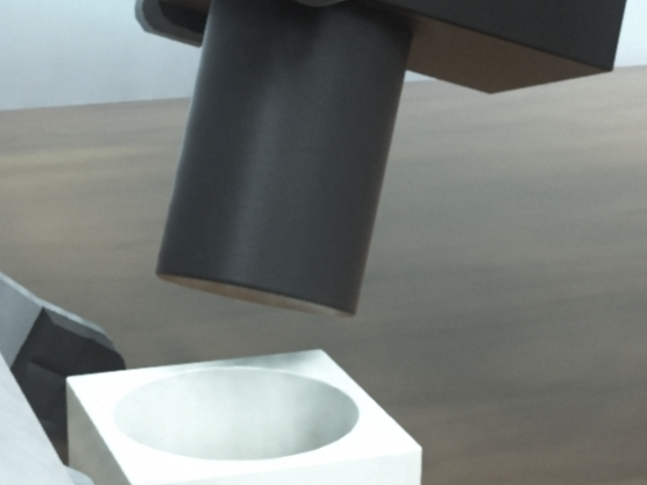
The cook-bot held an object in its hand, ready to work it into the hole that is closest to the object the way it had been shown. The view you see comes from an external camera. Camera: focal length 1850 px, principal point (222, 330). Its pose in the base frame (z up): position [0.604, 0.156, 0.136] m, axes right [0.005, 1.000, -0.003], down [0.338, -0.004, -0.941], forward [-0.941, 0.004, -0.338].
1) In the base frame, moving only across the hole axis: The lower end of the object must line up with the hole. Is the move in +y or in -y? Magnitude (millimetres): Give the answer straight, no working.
-y, 4 mm
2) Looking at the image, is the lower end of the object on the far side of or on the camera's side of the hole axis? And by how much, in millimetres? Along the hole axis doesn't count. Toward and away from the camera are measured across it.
far side, 22 mm
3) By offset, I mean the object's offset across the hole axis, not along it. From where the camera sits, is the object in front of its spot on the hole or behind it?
behind
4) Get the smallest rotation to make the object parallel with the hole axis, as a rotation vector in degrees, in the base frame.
[12, 22, 0]
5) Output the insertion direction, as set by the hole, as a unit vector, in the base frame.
[0.00, 0.00, -1.00]
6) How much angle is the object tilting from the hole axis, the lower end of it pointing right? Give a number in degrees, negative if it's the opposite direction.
-12
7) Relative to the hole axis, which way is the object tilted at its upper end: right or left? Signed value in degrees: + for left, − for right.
-12
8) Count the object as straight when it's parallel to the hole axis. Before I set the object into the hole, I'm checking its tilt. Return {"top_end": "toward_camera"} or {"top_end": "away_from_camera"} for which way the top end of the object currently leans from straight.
{"top_end": "away_from_camera"}
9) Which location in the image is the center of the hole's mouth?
(235, 410)
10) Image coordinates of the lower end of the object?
(254, 296)
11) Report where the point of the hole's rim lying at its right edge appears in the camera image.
(359, 411)
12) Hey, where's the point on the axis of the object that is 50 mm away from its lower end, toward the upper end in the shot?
(312, 19)
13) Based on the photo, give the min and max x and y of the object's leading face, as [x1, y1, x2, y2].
[154, 275, 355, 318]
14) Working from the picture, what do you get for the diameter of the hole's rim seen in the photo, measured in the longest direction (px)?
247 px
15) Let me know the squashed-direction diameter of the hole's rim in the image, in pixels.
93 px
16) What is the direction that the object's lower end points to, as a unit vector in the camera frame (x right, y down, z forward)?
[-0.20, 0.98, -0.04]
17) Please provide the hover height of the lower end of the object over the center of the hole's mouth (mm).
13 mm
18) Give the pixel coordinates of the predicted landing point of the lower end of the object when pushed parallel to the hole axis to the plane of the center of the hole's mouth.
(254, 364)
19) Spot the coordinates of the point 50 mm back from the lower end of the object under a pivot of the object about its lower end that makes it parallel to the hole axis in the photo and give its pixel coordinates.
(255, 11)
